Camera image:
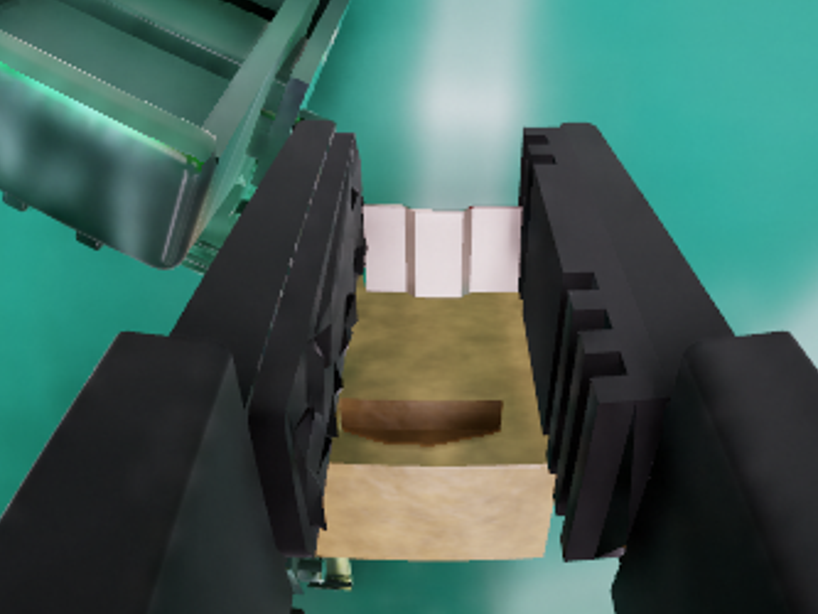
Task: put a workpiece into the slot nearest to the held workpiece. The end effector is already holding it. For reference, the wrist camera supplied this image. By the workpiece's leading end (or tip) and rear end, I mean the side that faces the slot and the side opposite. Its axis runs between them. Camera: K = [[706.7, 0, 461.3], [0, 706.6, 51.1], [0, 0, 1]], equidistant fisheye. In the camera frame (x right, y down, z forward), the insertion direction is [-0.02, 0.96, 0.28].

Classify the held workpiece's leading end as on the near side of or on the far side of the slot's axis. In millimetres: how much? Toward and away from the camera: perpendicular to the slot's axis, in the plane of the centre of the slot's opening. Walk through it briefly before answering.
Leading end at [445, 289], slot at [420, 422]
Gap along the axis ≈ 28.4 mm
Pushed straight in, it lands at [443, 465]
Its miss has a component of 42.6 px to the near side
Scale that way ≈ 5.43 px/mm
Offset = 42.6 / 5.43 = 7.8 mm
Answer: 7.8 mm to the near side
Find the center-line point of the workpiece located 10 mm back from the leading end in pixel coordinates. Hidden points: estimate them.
[446, 206]
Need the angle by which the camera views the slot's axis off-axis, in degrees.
44
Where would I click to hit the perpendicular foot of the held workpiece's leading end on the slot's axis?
[417, 249]
